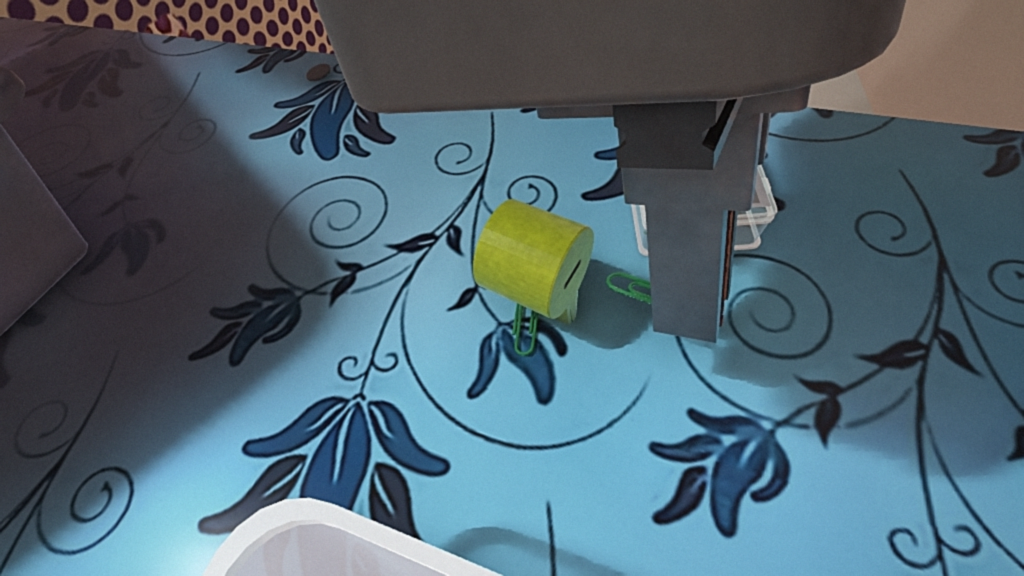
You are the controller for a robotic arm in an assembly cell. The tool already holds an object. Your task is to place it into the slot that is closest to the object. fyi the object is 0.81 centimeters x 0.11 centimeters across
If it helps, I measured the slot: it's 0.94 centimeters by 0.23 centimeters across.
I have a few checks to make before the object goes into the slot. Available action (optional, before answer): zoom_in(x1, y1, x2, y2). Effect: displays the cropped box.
zoom_in(550, 200, 680, 330)
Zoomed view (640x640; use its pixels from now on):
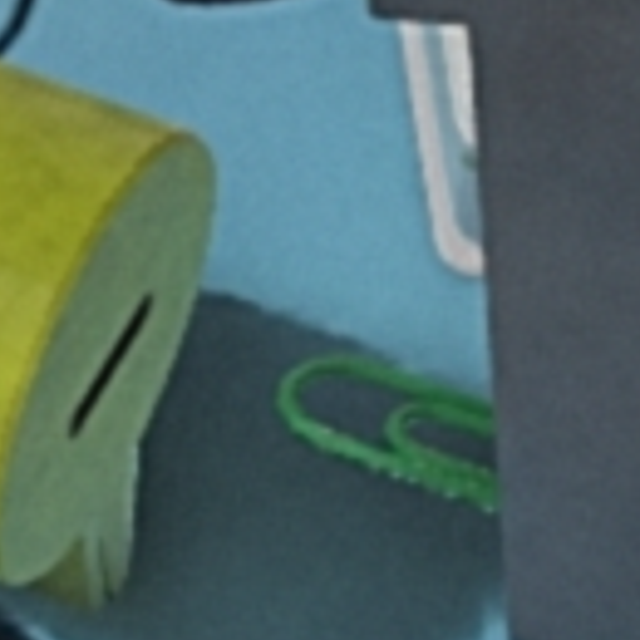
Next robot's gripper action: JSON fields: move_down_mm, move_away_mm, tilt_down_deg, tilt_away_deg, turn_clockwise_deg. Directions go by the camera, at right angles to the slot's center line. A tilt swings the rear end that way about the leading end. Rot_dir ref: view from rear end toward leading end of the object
{"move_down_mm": 2.9, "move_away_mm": 1.3, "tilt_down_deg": 2, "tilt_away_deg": 2, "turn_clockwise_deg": -18}
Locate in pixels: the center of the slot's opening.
(111, 365)
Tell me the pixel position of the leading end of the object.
(281, 380)
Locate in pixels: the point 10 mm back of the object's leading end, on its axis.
(448, 440)
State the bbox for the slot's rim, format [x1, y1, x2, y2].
[75, 302, 146, 428]
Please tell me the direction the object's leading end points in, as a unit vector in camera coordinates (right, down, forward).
[-0.86, -0.34, 0.38]
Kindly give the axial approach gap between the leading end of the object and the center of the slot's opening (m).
0.0101 m
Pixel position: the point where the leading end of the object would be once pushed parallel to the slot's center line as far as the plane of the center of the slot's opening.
(124, 317)
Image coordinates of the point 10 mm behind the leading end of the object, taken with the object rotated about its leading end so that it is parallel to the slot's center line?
(446, 447)
